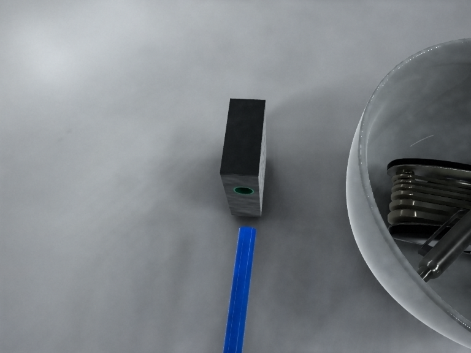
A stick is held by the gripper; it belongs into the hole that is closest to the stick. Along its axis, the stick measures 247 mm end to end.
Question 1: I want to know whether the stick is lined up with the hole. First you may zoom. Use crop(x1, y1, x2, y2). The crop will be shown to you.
crop(170, 170, 320, 320)
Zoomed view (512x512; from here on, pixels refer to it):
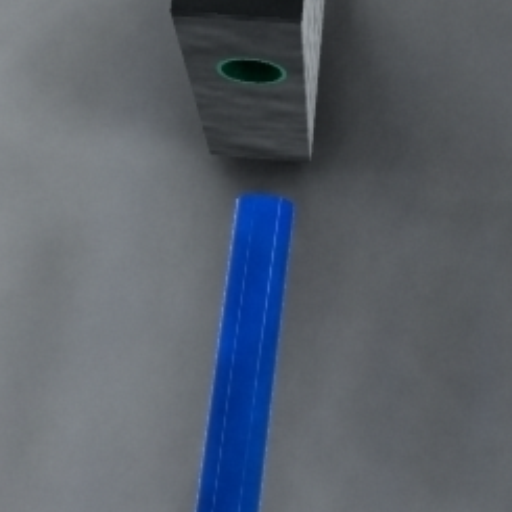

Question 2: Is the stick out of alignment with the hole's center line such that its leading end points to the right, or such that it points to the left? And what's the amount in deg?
1° right

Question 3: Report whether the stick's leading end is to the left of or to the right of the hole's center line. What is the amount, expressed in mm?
4 mm right

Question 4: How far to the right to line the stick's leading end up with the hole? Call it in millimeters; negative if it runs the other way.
-4

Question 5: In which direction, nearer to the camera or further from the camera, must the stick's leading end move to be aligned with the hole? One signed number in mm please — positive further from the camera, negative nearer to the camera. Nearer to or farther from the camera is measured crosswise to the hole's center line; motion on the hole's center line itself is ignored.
3

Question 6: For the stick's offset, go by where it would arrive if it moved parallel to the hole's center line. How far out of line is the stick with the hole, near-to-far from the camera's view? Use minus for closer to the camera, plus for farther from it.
-3 mm

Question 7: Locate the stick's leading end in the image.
(265, 202)

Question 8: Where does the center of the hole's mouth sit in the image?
(251, 71)

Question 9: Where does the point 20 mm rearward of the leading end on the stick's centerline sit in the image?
(248, 347)

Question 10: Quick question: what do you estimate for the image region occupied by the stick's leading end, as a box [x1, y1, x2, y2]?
[237, 194, 294, 211]

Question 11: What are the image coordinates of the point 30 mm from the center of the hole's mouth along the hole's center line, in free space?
(229, 270)

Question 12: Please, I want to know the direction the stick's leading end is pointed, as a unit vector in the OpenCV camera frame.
[0.13, -0.91, 0.40]

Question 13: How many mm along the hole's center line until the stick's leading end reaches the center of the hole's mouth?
21 mm

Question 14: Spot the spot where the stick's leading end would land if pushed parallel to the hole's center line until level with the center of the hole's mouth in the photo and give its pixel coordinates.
(279, 65)
